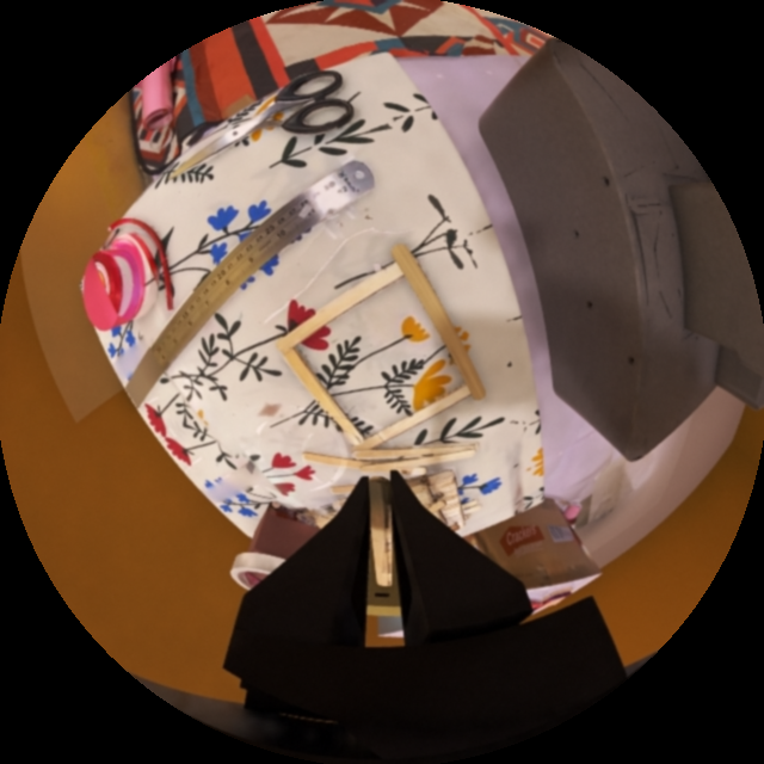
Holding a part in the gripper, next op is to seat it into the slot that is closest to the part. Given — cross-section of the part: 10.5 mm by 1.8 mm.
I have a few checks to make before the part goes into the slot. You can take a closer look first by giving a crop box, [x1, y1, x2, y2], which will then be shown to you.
[330, 520, 450, 640]
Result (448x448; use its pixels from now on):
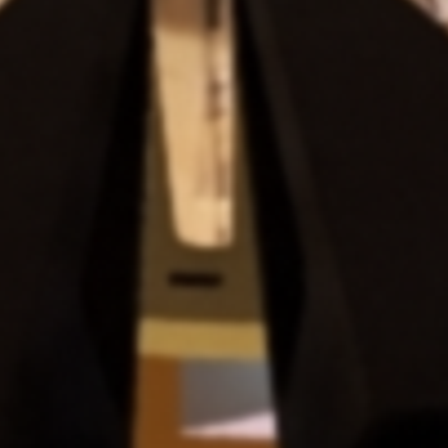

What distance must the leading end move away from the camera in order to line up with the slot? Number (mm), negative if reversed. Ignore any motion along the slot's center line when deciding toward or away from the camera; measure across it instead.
3.3

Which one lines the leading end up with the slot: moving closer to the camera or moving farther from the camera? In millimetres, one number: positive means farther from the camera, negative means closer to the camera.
3.3

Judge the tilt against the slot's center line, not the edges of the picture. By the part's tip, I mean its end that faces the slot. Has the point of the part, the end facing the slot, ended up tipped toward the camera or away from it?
Away from it

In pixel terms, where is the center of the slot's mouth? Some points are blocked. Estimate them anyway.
(196, 280)

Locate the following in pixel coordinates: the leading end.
(204, 242)

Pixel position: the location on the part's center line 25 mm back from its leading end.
(202, 196)

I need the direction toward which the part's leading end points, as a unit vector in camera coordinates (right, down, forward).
[0.02, 0.90, 0.43]

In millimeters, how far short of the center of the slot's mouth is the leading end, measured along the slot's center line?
Hard to tell at this size: about 27 to 52 mm. A closer look would settle it.

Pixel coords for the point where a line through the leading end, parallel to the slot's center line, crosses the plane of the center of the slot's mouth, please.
(186, 290)
